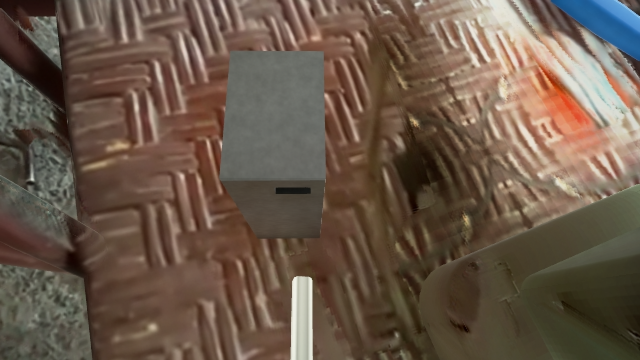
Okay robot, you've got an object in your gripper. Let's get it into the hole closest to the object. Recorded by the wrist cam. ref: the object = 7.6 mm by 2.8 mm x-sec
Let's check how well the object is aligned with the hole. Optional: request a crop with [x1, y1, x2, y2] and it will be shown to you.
[210, 130, 440, 360]
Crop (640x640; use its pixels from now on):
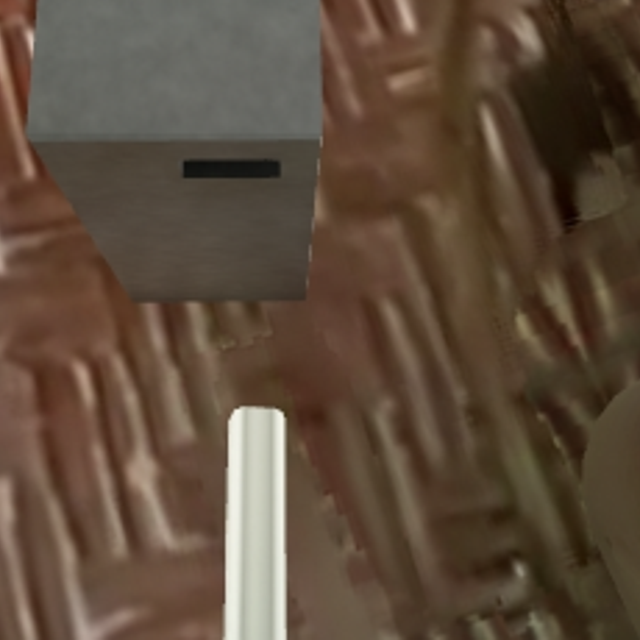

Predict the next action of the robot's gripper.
Tilt the object's tail end 8° away from the camera, pivoting on its leading end. Turn it 11° counterclockwise, as seen from its tail end. Move the object 3 mm left and 6 mm toward the camera. Then slide it straight in.

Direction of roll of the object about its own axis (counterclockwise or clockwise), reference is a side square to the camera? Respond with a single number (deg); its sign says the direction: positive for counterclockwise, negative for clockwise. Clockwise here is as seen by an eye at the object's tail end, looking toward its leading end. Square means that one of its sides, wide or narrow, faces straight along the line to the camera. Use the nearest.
-9
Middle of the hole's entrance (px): (230, 169)
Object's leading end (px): (256, 411)
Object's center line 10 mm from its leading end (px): (255, 508)
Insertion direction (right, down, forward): [-0.01, -0.94, 0.35]
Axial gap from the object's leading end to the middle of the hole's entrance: 25 mm
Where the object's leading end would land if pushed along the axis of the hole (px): (257, 185)
